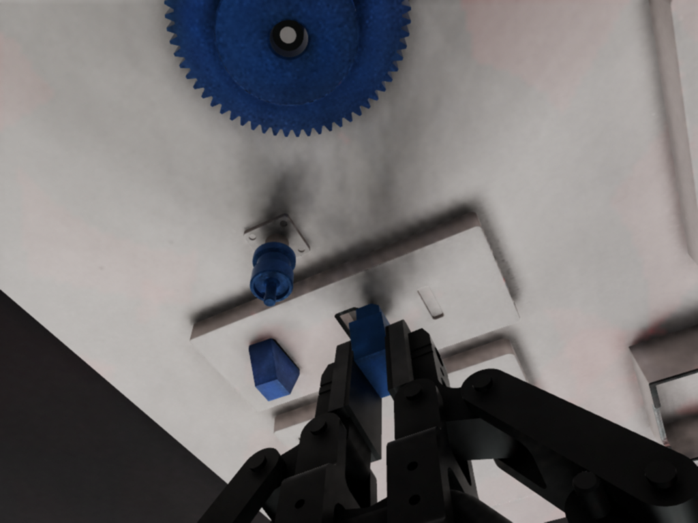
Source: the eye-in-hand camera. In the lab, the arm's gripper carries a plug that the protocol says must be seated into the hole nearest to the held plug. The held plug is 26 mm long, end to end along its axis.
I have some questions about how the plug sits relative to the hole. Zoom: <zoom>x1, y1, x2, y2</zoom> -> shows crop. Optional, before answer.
<zoom>330, 250, 490, 410</zoom>
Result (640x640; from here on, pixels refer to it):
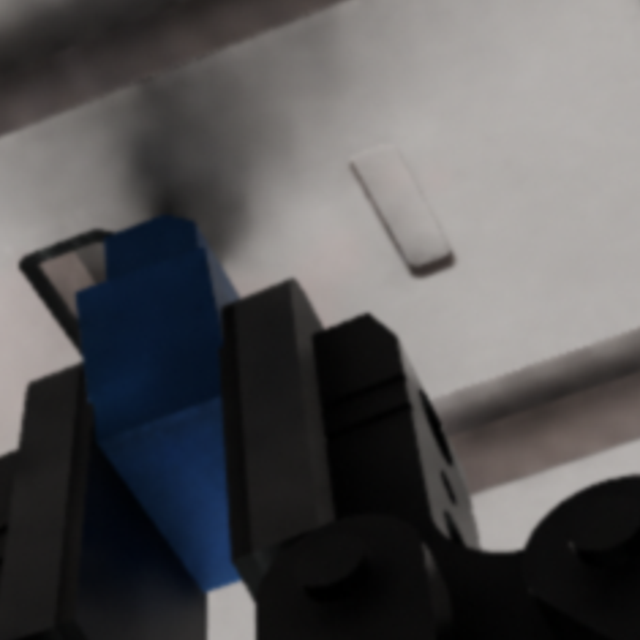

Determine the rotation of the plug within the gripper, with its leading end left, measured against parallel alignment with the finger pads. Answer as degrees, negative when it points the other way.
0

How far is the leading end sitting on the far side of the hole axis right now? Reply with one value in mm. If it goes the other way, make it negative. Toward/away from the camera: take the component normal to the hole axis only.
-7.8

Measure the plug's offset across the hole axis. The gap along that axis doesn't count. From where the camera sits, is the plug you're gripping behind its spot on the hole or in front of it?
In front

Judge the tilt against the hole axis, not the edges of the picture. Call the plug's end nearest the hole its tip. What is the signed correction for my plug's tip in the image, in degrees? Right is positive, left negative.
2°

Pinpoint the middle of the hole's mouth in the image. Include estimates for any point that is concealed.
(125, 310)

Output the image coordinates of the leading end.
(182, 284)

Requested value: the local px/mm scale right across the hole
10.6

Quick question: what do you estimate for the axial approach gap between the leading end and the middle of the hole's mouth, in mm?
5.0 mm

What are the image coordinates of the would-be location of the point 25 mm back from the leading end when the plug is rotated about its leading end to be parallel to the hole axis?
(203, 497)

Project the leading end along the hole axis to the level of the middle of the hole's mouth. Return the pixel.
(178, 245)
